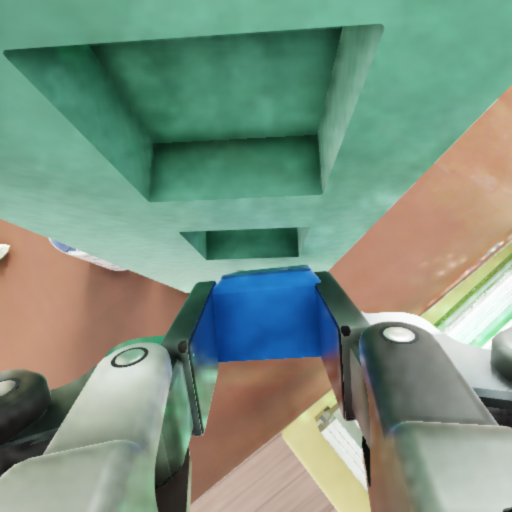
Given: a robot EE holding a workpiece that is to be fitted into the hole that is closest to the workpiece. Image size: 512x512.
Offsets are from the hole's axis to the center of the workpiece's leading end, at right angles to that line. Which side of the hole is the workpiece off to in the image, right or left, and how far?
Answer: Right, 6 mm
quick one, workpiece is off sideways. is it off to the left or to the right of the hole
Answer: to the right
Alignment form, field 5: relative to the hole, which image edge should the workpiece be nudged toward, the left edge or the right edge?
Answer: Left edge
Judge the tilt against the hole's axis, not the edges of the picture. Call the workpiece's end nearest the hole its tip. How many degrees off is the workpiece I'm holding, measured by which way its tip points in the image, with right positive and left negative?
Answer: -4°
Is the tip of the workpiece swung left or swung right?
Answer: It's swung left.
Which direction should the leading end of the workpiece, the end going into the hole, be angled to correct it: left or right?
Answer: right
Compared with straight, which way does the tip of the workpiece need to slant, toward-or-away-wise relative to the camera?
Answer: Away from the camera
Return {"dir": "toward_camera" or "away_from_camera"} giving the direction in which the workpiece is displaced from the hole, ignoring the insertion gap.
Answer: {"dir": "toward_camera"}
